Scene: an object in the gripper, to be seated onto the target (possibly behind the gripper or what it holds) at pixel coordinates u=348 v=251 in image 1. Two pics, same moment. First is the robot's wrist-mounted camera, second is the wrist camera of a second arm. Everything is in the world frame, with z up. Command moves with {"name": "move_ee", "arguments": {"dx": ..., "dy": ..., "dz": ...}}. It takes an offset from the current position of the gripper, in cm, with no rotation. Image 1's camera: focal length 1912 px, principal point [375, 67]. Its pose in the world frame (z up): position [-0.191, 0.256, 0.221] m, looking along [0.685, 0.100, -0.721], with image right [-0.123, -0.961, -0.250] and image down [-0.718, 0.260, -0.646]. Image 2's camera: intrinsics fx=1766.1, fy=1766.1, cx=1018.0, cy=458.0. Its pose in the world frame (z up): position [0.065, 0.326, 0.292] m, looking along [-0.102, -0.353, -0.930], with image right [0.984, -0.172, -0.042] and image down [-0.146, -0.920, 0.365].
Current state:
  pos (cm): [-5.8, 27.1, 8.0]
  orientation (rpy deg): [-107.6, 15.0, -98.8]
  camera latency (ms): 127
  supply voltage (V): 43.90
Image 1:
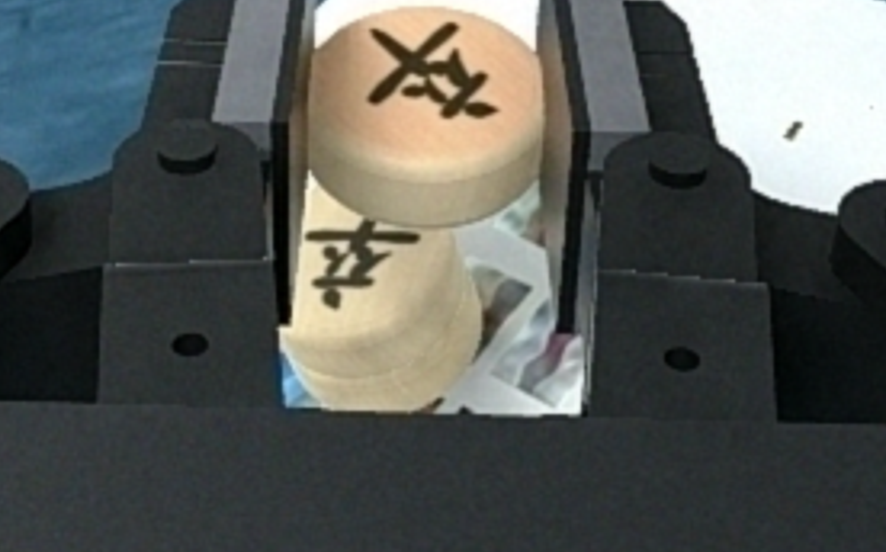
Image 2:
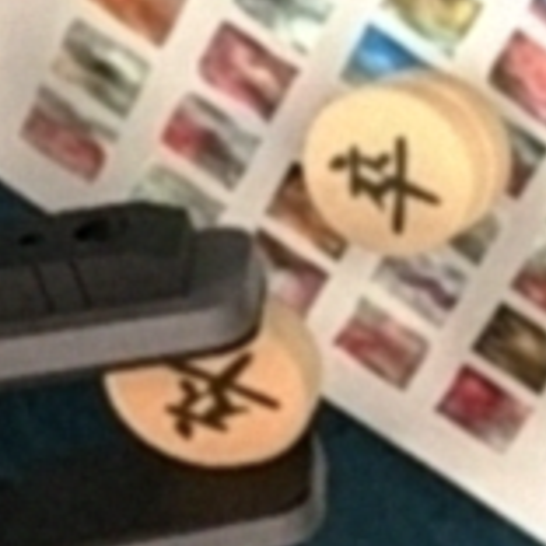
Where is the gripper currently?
[-5.8, 27.1, 8.0]
